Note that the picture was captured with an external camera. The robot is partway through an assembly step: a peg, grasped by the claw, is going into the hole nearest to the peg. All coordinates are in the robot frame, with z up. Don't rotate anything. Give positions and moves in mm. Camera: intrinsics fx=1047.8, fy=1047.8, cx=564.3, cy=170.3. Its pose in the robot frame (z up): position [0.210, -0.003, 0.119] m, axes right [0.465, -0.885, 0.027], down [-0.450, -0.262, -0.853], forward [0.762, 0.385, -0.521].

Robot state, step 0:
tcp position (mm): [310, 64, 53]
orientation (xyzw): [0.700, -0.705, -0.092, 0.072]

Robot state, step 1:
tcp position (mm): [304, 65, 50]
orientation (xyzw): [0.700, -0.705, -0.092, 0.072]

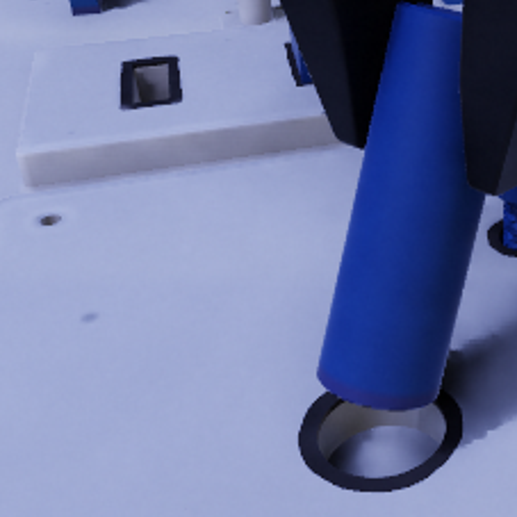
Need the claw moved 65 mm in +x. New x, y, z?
[369, 65, 50]
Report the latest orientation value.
[0.700, -0.705, -0.092, 0.072]
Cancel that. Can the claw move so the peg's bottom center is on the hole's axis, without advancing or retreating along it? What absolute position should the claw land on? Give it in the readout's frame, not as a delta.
[304, 65, 50]
